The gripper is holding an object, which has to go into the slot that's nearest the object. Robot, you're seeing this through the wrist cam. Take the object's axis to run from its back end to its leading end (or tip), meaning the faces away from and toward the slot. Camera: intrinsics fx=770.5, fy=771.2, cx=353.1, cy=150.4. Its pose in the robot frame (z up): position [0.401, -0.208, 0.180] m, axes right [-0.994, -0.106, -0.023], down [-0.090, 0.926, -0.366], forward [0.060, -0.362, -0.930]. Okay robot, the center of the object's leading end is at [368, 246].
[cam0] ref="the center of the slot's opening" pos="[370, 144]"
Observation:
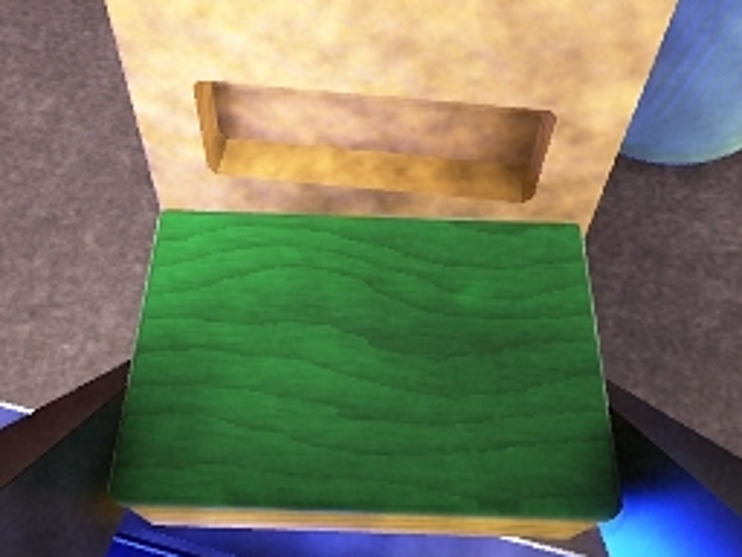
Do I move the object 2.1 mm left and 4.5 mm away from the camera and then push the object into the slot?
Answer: No. Tilt the object's back end 5° left and 10° towards the camera, pivoting on its leading end. Then make that move, and guide it straight in.

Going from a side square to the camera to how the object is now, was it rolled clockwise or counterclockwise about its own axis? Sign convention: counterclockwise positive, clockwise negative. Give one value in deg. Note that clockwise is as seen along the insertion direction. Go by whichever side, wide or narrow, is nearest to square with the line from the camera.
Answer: -1

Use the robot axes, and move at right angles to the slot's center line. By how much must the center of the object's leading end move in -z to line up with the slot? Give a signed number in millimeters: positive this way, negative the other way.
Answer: 4.1

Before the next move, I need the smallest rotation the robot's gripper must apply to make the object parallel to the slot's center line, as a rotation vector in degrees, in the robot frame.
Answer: [10, 2, -4]

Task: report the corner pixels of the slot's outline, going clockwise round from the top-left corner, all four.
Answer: [191, 79], [559, 111], [531, 203], [208, 173]

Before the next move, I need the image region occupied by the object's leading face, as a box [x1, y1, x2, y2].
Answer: [158, 204, 583, 281]

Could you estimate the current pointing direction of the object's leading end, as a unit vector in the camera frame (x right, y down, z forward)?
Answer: [0.03, -0.84, 0.54]

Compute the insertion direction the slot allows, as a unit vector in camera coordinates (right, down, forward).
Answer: [0.11, -0.73, 0.68]

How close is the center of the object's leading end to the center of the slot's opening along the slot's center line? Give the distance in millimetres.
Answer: 29.6 mm

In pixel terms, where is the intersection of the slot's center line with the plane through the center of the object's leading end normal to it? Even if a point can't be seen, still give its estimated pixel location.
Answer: [355, 258]

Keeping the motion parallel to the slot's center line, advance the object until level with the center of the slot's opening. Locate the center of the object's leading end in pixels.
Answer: [381, 131]
